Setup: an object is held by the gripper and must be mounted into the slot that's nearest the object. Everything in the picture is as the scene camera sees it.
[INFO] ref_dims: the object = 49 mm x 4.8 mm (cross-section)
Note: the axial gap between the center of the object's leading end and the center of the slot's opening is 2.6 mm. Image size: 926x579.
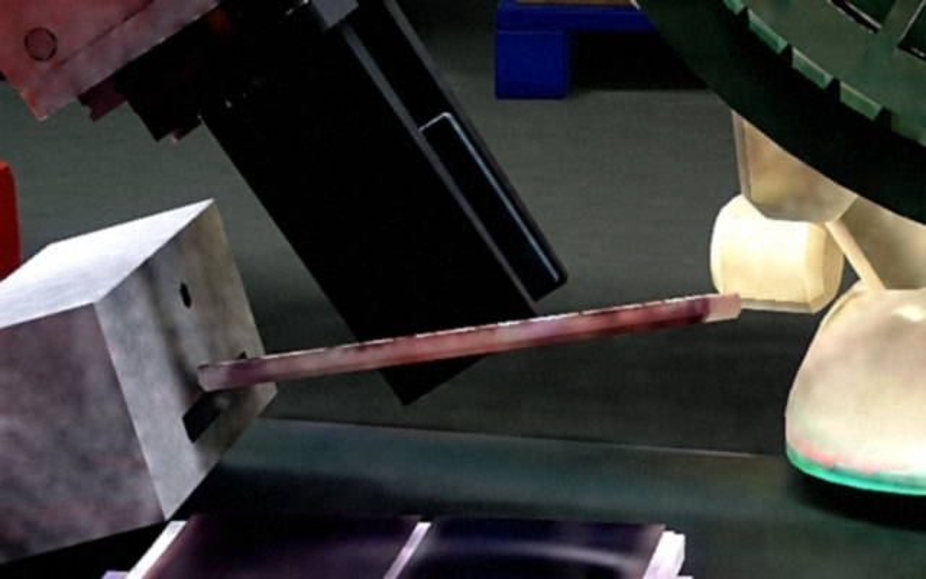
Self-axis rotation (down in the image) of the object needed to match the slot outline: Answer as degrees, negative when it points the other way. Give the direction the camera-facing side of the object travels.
+13

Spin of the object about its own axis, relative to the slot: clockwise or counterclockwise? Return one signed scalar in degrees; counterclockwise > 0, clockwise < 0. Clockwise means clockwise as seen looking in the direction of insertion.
-13

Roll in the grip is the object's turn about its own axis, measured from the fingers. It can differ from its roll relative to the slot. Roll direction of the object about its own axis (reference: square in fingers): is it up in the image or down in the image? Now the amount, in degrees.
Up, 13°

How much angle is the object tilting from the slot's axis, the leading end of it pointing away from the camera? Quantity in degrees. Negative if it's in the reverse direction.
-1

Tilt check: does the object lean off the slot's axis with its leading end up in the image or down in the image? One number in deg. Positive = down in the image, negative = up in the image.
-7

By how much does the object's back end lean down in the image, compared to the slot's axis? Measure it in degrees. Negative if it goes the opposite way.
+7

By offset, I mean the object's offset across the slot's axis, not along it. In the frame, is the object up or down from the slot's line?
It's up from the line in the frame.

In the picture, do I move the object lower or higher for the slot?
Move it lower in the picture.

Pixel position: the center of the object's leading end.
[228, 375]

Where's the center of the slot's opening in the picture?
[218, 396]

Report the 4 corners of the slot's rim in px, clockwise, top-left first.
[244, 349], [253, 376], [191, 446], [181, 417]

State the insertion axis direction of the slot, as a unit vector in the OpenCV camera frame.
[-0.94, 0.25, 0.23]

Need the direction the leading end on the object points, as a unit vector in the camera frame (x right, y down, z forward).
[-0.97, 0.14, 0.22]

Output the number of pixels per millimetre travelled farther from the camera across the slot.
1.6

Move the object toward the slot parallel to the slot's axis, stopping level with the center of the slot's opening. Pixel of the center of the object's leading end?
[216, 378]
